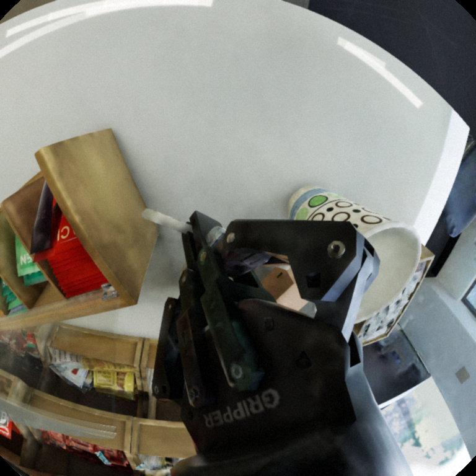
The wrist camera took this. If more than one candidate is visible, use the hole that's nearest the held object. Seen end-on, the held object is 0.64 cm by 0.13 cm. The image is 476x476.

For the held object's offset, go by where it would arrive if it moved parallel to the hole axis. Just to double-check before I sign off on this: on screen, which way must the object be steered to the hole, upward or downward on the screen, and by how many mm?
Downward, 9.7 mm

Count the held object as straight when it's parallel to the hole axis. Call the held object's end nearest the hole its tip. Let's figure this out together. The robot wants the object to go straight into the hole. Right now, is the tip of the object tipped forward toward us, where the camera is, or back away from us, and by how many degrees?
Back away from us, 5.3 degrees.

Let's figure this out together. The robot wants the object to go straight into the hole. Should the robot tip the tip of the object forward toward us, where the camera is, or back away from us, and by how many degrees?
Forward toward us, 5.3 degrees.

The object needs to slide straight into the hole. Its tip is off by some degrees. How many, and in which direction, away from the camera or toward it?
5.3 degrees, away from the camera.

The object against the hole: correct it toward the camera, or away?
away
